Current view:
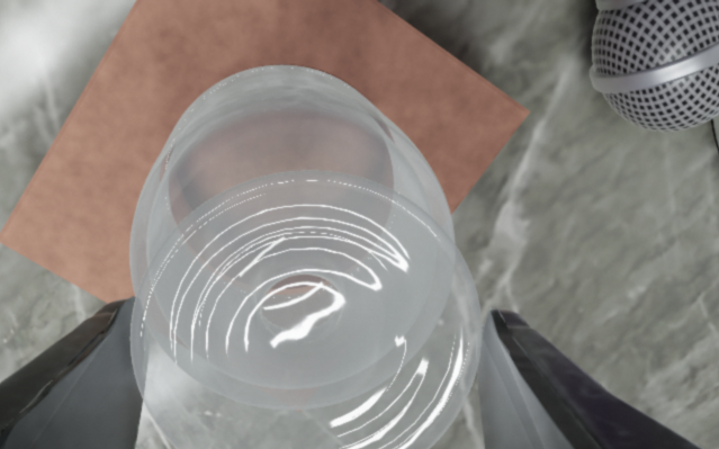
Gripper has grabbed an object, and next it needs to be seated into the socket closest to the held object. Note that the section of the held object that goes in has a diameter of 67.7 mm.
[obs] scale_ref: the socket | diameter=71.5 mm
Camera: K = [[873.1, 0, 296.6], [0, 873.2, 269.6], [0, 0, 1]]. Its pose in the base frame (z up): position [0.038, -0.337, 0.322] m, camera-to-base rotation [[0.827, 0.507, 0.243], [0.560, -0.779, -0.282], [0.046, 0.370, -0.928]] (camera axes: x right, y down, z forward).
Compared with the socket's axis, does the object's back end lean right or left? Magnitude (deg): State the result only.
1 degree right

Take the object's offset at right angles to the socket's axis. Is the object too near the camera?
Yes

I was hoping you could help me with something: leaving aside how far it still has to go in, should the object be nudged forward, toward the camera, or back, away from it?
back

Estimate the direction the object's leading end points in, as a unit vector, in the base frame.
[0.03, -0.06, -1.00]

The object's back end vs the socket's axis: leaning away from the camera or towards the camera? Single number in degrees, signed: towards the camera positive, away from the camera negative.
4

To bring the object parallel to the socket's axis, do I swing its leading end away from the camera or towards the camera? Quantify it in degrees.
4 degrees towards

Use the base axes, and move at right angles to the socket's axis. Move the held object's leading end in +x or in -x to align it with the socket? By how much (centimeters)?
0.39 cm +x

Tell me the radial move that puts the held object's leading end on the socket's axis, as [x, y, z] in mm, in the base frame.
[3.9, -3.8, 0.0]
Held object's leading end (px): (281, 188)
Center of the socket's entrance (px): (283, 182)
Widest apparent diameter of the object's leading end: 242 px
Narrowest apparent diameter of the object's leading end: 236 px
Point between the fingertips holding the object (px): (308, 288)
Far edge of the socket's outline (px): (294, 288)
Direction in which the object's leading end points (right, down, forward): [-0.05, -0.30, 0.95]
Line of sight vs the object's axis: 13 degrees
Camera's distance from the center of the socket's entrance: 27.0 cm
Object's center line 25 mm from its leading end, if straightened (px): (284, 216)
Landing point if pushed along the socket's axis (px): (279, 165)
